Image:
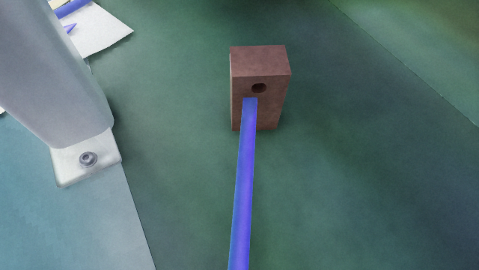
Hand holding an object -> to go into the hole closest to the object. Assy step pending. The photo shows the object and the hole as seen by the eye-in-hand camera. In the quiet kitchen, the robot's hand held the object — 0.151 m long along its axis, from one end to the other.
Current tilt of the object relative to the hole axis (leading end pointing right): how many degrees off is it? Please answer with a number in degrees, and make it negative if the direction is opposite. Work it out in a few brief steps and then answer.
Leading end at (250, 97)
50 mm back along its center line: (244, 178)
If it were straight, that would be at (260, 178)
The difference has a component of 15.2 px left
At about 2.07 px/mm, that's 15.2 / 2.07 = 7.3 mm
Its rear end leans asin(7.3 / 50) = 8° that way, so its leading end points right
Answer: 8

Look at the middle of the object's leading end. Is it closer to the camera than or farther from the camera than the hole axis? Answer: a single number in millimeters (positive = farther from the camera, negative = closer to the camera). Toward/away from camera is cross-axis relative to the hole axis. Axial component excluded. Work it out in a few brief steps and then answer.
Leading end at (250, 97), hole at (258, 88)
Gap along the axis ≈ 7.0 mm
Pushed straight in, it lands at (249, 88)
Its miss has a component of 1.1 px closer to the camera
Scale that way ≈ 1.11 px/mm
Offset = 1.1 / 1.11 = 1.0 mm
Answer: -1.0

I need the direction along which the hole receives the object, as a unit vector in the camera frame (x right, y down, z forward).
[-0.07, -0.86, 0.51]

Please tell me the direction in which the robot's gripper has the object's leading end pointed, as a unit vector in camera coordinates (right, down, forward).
[0.08, -0.85, 0.52]

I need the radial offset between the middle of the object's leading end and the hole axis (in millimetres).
5.9
